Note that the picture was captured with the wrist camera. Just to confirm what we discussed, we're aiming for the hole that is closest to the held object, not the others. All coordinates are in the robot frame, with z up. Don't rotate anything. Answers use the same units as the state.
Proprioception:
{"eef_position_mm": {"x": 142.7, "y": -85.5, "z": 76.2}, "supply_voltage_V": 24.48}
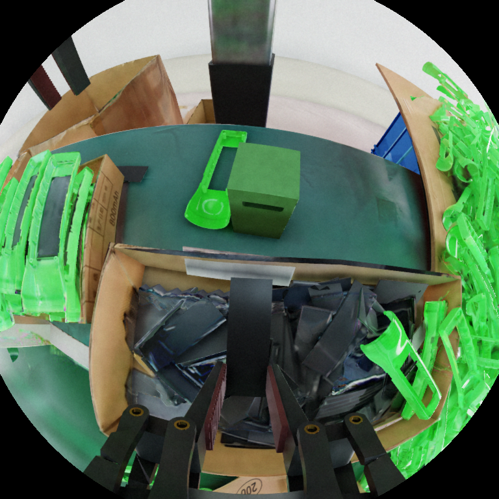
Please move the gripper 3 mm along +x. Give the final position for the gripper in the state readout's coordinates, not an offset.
{"x": 145.7, "y": -85.5, "z": 76.2}
